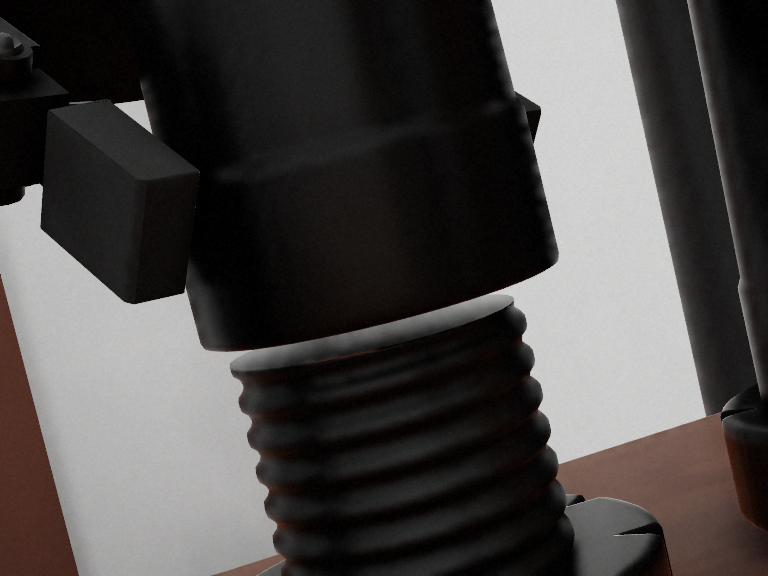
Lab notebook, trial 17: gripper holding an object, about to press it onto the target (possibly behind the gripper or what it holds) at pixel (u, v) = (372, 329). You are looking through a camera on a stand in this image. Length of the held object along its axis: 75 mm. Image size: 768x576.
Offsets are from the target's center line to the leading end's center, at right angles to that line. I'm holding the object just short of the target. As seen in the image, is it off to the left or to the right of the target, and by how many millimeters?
To the right, 1.8 mm
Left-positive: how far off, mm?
-1.8 mm
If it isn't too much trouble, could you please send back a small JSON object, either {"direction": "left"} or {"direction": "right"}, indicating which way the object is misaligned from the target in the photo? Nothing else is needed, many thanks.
{"direction": "right"}
